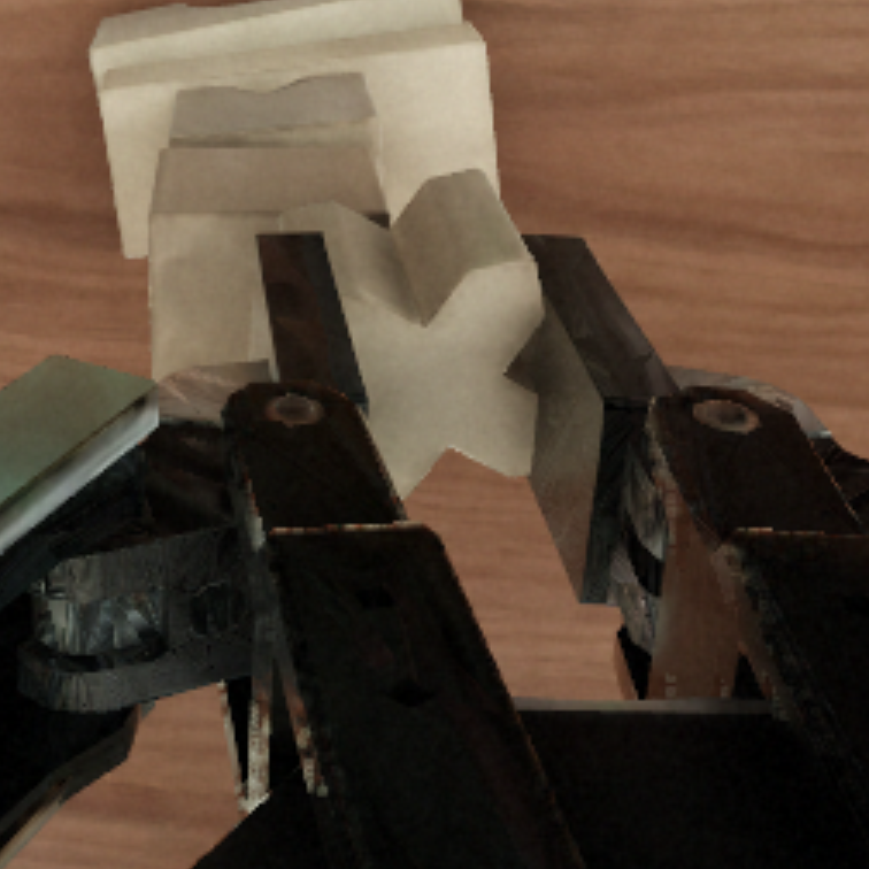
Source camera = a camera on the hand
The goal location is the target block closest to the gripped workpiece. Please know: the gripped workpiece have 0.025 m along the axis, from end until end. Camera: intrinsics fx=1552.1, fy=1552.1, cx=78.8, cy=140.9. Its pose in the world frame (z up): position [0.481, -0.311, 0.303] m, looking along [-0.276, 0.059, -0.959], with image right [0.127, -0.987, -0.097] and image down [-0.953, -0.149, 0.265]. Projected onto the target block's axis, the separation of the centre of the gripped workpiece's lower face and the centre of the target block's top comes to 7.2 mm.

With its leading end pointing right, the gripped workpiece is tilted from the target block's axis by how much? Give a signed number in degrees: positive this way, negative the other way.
-2
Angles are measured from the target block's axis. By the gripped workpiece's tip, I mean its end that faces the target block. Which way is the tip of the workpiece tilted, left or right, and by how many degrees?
Left, 2 degrees
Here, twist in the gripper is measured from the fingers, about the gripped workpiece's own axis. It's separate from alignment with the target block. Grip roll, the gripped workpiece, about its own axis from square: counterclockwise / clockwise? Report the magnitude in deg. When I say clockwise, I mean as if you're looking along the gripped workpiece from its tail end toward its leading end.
counterclockwise, 15°
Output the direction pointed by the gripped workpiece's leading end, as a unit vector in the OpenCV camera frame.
[0.05, -0.34, 0.94]
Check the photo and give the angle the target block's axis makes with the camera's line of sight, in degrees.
22°
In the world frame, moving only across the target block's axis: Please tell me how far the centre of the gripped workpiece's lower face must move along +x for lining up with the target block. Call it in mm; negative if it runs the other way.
-11
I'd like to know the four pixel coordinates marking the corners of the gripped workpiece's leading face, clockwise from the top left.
[276, 212], [483, 164], [520, 350], [320, 393]
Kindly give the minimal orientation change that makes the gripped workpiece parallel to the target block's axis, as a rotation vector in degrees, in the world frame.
[-3, 4, 0]
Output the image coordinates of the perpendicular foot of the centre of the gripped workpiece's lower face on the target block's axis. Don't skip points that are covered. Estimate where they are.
[270, 348]
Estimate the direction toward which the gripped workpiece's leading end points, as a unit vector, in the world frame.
[0.07, 0.06, -1.00]
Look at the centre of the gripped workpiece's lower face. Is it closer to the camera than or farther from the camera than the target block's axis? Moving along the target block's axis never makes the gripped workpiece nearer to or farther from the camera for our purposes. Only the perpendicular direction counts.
closer
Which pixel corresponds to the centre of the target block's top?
[269, 325]
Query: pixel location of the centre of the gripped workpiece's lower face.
[399, 282]
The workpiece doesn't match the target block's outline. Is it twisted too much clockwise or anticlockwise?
anticlockwise
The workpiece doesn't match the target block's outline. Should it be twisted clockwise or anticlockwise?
clockwise
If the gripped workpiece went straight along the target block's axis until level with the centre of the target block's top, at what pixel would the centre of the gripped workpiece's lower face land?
[393, 261]
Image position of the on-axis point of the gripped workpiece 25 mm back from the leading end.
[436, 388]
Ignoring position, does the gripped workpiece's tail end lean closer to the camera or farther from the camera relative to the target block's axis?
farther
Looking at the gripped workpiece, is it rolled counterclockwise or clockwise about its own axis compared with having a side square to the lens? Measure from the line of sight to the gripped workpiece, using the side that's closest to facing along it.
clockwise
